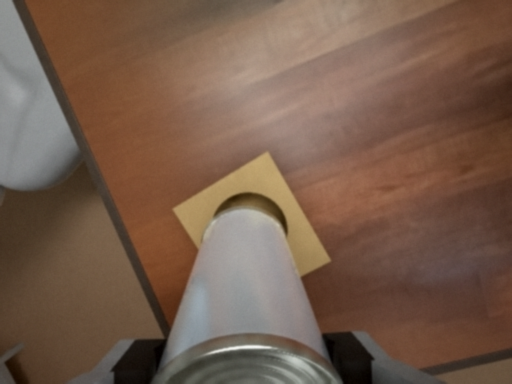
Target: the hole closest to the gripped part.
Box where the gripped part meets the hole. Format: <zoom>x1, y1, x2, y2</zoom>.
<zoom>140, 94, 430, 384</zoom>
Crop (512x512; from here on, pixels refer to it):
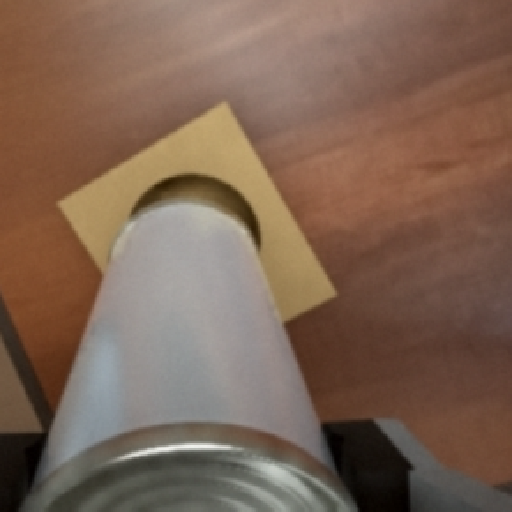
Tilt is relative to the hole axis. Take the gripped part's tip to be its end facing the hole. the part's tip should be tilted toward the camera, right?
no
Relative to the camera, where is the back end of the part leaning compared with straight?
Away from the camera
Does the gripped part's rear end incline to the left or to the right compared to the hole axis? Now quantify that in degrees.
right, 9.0°
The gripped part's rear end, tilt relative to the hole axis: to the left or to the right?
right
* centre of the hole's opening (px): [192, 240]
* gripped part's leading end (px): [184, 266]
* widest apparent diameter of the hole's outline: 136 px
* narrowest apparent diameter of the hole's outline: 129 px
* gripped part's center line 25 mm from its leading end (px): [185, 310]
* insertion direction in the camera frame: [0.07, -0.15, 0.99]
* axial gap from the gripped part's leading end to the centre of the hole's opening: 29.6 mm
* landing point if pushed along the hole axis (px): [192, 240]
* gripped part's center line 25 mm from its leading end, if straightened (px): [174, 299]
